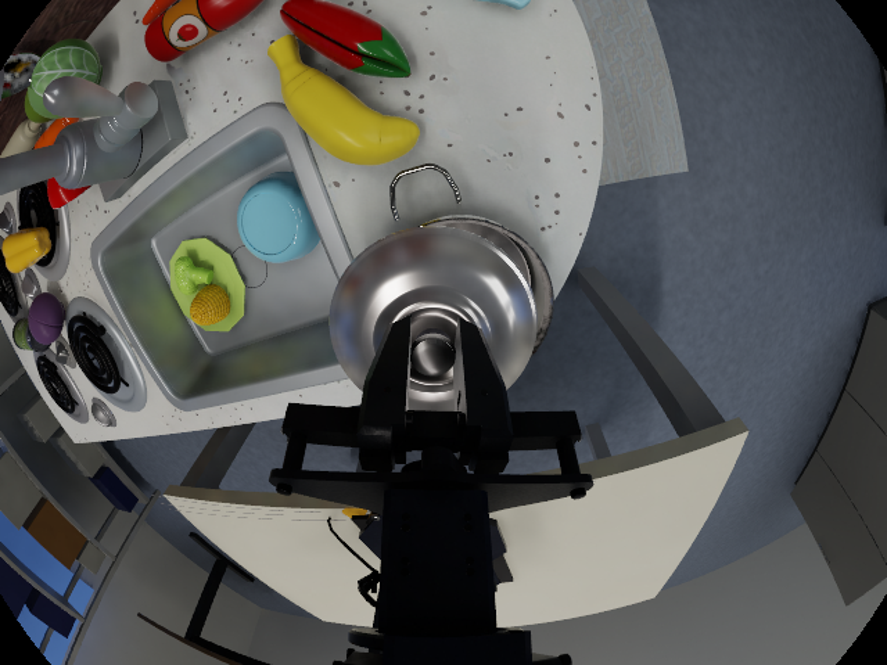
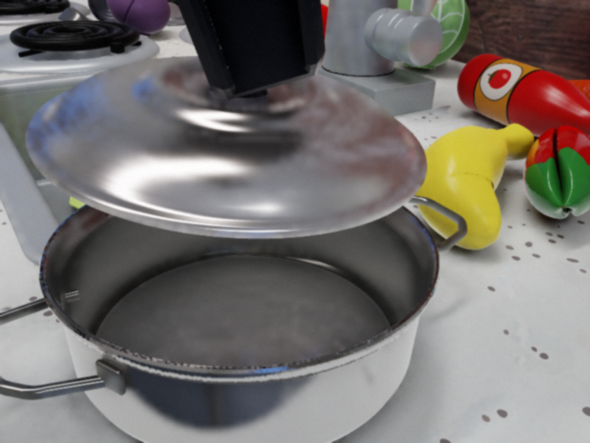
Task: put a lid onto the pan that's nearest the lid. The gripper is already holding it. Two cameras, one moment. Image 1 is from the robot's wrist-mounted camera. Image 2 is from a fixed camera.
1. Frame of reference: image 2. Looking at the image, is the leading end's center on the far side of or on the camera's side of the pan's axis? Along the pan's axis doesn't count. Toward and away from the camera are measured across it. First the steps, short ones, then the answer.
Image 2: leading end at [235, 135], pan at [245, 237]
Image 1: leading end at [433, 332], pan at [460, 311]
Let g be the gap along the axis, d the offset away from image 2's camera, and s the offset to the right in image 2
s ≈ -2.0 mm
In image 2 it looks 26.2 mm out along the axis: 0.87 g + 0.49 d = 26.2
In image 1 it looks -12.6 mm across the axis (right is positive): -0.98 d + 0.18 s = -12.6
Solving: g = 23.1 mm, d = 12.5 mm
=> far side
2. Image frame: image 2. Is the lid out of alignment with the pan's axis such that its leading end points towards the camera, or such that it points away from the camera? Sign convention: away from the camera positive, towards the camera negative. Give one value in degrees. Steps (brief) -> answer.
If it were straight, the lid would be seen about 70° from end-on
It's seen about 67° from end-on
Its rear end leans 70 - 67 = 3° towards the camera, so its leading end points away from the camera
=> 3
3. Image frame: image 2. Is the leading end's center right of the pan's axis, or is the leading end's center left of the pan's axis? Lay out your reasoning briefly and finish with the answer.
Leading end at [235, 135], pan at [245, 237]
Gap along the axis ≈ 23.0 mm
Pushed straight on, it lands at [237, 214]
Its miss has a component of 7.7 px left
Scale that way ≈ 3.77 px/mm
Offset = 7.7 / 3.77 = 2.0 mm
=> left
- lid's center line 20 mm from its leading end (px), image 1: [432, 352]
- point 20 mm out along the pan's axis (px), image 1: [460, 329]
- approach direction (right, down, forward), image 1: [0.05, -0.49, 0.87]
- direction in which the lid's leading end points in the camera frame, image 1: [-0.02, -0.43, 0.90]
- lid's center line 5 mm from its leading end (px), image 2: [236, 116]
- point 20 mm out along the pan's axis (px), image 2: [244, 164]
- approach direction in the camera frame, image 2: [-0.03, 0.88, 0.47]
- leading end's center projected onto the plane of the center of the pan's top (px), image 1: [436, 310]
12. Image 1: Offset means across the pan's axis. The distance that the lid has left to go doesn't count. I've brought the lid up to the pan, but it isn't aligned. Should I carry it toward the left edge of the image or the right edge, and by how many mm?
The right edge, 12.6 mm
